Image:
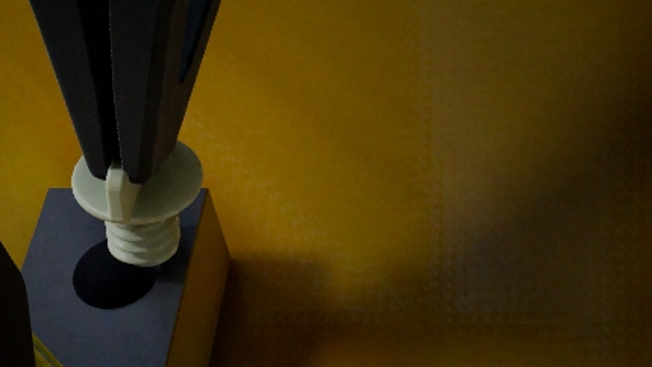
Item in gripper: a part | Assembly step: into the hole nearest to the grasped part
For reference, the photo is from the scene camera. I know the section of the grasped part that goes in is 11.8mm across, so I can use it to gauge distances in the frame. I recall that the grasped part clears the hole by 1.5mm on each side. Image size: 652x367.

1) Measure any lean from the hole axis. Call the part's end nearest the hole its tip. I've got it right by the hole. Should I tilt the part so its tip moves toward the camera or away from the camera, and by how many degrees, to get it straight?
Tip away from the camera, 2°
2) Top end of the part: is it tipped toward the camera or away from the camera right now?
away
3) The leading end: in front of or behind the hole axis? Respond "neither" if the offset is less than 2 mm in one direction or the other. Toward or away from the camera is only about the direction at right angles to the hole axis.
neither
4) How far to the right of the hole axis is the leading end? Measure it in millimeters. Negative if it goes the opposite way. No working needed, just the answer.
6
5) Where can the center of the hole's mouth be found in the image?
(116,271)
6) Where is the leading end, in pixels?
(143,245)
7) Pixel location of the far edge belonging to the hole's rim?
(103,240)
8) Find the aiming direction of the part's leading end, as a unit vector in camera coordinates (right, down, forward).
[0.06, 0.75, 0.66]
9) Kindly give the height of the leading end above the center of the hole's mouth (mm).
3
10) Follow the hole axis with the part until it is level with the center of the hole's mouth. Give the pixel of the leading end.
(147,256)
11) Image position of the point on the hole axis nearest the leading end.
(111,261)
